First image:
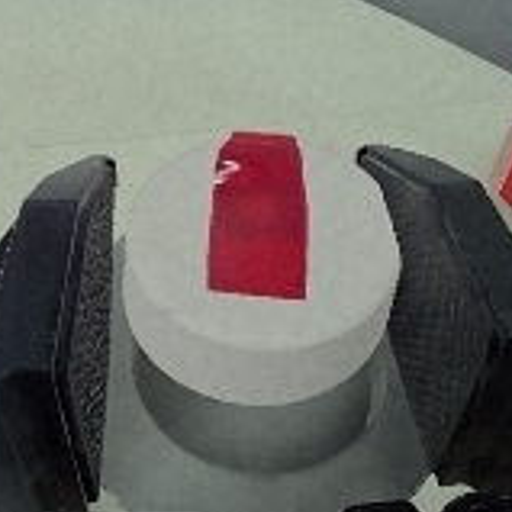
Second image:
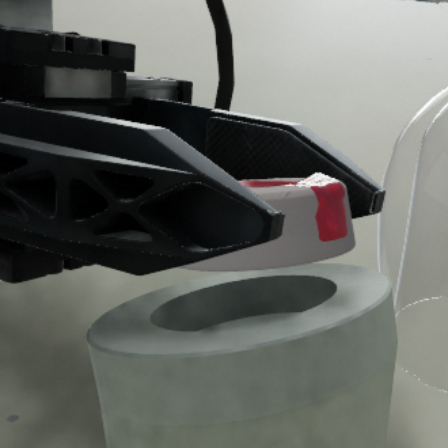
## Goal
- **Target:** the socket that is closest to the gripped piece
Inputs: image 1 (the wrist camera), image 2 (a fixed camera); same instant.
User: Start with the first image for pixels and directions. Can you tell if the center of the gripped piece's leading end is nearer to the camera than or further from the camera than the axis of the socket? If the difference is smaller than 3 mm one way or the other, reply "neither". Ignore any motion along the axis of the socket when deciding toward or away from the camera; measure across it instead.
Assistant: further
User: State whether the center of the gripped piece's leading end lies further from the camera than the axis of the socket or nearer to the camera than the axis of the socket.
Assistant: further
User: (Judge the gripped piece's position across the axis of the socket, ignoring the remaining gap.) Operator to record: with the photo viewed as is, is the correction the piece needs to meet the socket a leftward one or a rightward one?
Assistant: Rightward
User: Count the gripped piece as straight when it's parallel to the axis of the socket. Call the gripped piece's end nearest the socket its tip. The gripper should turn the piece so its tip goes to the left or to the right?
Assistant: So the tip goes to the left.
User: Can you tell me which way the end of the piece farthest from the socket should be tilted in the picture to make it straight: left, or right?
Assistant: Right
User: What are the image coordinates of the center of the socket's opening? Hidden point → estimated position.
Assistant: [262, 353]
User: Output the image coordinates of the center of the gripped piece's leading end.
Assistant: [258, 285]
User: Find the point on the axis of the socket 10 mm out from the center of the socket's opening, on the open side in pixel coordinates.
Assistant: [272, 322]
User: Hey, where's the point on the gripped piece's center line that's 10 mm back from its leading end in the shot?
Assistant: [264, 244]
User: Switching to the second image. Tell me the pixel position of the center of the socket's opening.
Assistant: [246, 299]
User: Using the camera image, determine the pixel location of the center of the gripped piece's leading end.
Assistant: [264, 251]
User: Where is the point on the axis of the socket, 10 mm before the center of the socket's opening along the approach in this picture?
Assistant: [239, 257]
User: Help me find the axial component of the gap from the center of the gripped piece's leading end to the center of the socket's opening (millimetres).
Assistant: 11
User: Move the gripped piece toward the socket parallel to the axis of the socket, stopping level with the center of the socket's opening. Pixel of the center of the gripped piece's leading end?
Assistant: [271, 298]
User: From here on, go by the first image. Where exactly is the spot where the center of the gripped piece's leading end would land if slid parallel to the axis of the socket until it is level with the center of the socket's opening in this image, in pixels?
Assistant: [250, 321]
